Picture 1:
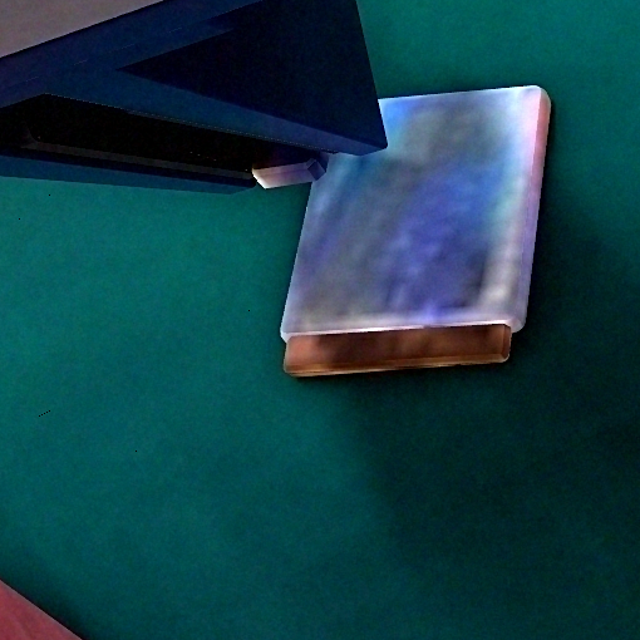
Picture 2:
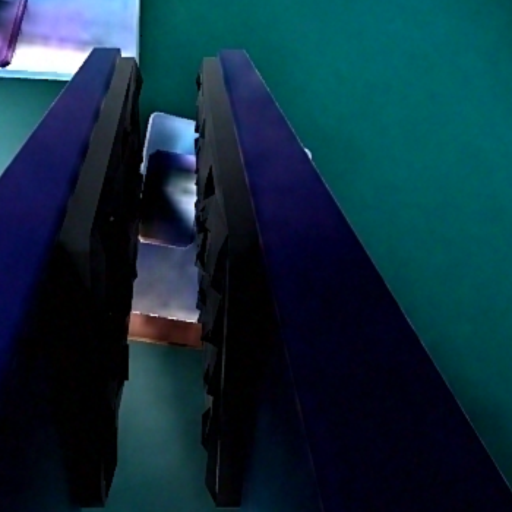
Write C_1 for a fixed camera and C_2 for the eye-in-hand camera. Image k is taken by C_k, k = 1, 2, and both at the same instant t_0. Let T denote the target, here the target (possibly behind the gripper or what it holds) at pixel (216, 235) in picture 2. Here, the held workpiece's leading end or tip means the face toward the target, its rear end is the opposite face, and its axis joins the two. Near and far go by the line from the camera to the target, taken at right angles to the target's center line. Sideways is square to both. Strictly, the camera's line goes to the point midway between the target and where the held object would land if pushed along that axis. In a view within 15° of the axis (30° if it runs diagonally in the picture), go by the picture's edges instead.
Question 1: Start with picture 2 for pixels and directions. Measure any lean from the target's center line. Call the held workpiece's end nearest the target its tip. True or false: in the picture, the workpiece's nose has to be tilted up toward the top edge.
True
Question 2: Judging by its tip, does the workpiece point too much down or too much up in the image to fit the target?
down
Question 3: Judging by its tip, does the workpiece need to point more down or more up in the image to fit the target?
up
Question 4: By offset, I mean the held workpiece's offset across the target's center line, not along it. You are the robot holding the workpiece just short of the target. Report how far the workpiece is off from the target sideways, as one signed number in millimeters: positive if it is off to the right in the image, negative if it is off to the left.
-8.2 mm
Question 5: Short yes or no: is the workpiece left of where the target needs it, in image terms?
Yes
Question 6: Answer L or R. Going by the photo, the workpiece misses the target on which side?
L
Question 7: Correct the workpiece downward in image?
Yes
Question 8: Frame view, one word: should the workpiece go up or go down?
down
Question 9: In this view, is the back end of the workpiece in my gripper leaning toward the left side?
Yes
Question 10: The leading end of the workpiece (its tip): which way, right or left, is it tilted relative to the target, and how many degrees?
Right, 2°
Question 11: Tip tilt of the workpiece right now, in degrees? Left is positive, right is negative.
-2°
